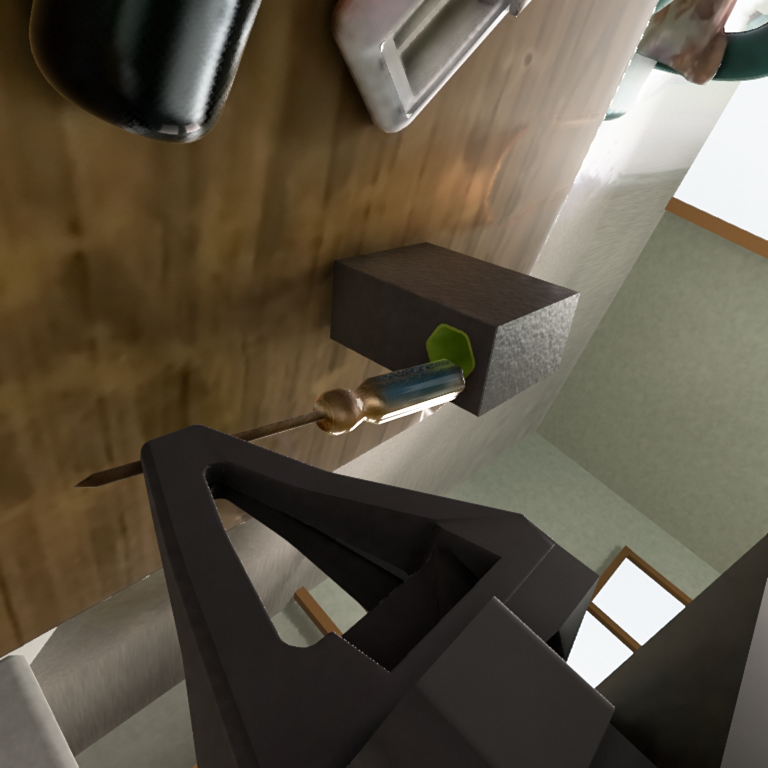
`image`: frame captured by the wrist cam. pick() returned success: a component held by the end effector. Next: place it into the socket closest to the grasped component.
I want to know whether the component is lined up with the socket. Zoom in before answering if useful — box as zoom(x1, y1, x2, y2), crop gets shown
zoom(310, 270, 520, 480)
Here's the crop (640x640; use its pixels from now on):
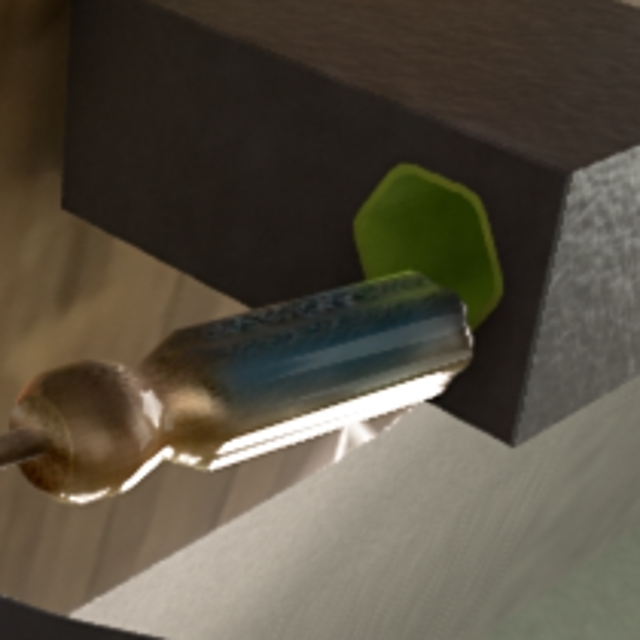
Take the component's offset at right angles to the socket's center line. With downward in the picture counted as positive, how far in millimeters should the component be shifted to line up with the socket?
-7.7 mm
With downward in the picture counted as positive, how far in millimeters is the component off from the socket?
+7.7 mm
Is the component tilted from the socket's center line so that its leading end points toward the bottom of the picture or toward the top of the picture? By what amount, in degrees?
down, 6 deg
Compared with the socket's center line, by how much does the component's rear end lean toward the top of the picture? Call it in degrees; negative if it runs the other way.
6
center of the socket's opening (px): x=426, y=257
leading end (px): x=440, y=327
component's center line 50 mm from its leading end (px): x=91, y=428
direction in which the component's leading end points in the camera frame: [0.72, -0.19, 0.67]
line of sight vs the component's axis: 41 deg
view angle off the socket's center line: 41 deg
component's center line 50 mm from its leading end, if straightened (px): x=107, y=487
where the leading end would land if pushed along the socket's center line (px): x=450, y=322
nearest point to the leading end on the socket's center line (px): x=415, y=261
